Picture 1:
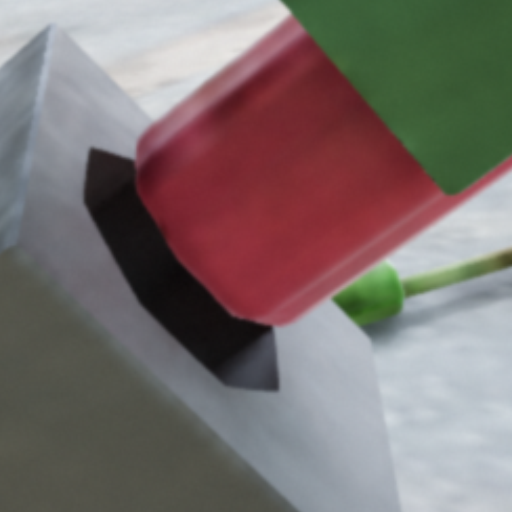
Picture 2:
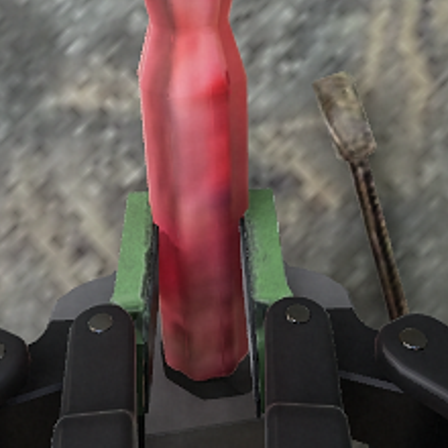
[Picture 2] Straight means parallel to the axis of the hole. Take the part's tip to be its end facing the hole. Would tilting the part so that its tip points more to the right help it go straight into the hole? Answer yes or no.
no

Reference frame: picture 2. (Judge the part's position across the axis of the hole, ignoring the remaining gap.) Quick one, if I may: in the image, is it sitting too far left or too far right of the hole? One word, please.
left

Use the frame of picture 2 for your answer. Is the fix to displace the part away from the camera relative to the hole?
Yes

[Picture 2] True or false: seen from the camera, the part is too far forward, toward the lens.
True

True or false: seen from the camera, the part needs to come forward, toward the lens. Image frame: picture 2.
False
